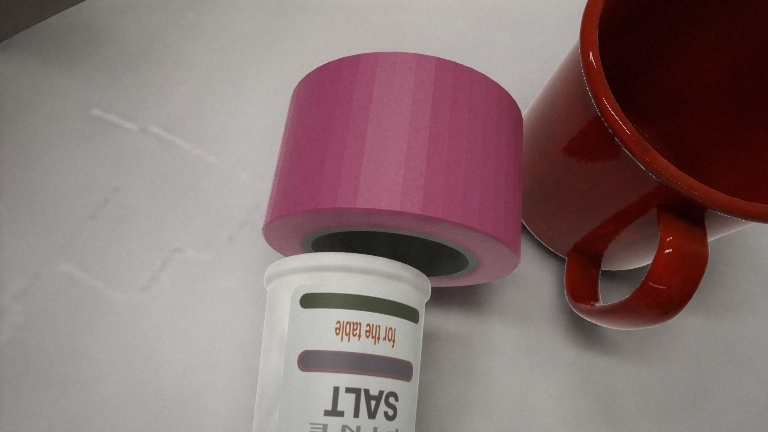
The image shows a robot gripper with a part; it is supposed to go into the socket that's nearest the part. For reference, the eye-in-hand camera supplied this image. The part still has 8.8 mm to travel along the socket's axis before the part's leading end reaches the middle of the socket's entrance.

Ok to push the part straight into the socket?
Not yet. Tilt the part's rear end 2.5° left and 4.6° away from the camera, pivoting on its leading end. Move the part 10 mm right and 5 mm away from the camera. Then guide it straight in.
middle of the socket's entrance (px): (389, 257)
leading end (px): (349, 278)
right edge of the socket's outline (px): (466, 267)
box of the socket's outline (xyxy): [311, 230, 468, 277]
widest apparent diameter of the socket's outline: 159 px
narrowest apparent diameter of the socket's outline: 42 px
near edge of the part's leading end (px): (349, 250)
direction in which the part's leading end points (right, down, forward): [0.07, -0.91, 0.42]
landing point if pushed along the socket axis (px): (353, 248)
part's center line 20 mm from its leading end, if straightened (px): (338, 354)
